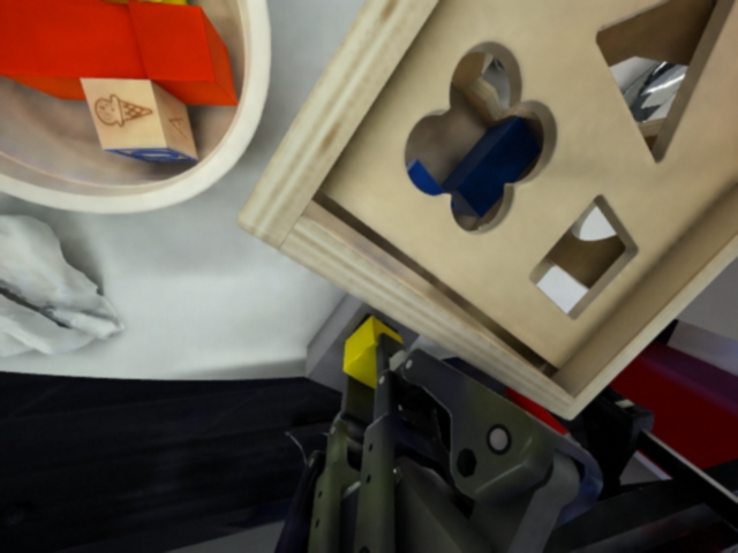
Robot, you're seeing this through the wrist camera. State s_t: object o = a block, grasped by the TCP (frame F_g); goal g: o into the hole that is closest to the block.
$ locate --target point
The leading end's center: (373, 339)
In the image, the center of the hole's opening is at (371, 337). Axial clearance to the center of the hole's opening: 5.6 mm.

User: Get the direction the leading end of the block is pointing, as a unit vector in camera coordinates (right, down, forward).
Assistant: [-0.04, -0.38, 0.92]

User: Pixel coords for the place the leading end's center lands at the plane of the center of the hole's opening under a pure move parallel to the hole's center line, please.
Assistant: (371, 334)

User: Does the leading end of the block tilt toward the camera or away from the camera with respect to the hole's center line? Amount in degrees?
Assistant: 0.0°

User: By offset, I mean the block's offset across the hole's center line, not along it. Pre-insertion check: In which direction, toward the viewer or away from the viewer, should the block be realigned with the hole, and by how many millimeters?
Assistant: Away from the viewer, 2 mm

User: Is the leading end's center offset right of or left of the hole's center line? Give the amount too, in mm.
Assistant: Right, 1 mm

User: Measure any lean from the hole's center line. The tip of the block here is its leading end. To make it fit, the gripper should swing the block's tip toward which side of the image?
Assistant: Left

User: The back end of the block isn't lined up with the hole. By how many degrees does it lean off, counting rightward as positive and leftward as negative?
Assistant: -10.0°
